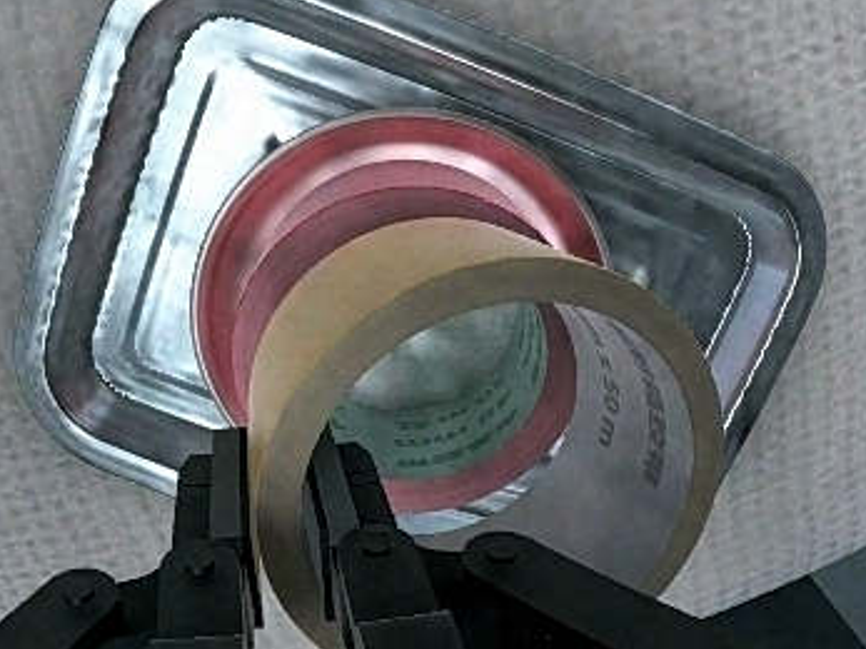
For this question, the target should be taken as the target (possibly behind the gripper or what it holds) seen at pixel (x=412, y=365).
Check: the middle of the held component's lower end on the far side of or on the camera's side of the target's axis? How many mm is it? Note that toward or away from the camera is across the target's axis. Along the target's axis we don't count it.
1.0 mm to the camera's side

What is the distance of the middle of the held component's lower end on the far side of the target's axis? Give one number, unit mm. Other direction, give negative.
-1.0

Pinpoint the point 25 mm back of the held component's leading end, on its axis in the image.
x=463, y=439

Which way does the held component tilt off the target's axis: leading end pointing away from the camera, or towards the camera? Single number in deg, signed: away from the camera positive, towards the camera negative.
4

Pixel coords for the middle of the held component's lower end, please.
x=435, y=400

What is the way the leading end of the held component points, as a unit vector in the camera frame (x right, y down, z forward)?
[-0.19, -0.06, 0.98]

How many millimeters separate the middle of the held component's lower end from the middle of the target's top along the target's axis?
25.7 mm

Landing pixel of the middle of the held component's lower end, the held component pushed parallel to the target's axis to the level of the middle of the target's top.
x=427, y=359

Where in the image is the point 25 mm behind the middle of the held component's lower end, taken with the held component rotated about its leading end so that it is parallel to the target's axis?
x=445, y=450

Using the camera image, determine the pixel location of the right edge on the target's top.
x=591, y=332

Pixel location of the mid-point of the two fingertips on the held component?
x=276, y=481

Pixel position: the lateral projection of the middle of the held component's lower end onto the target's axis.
x=418, y=407

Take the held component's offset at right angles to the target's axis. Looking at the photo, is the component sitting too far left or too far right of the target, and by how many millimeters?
Too far right, 4.4 mm

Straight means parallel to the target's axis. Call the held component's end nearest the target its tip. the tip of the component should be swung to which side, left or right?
right

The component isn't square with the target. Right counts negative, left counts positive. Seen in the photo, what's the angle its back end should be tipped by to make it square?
10°
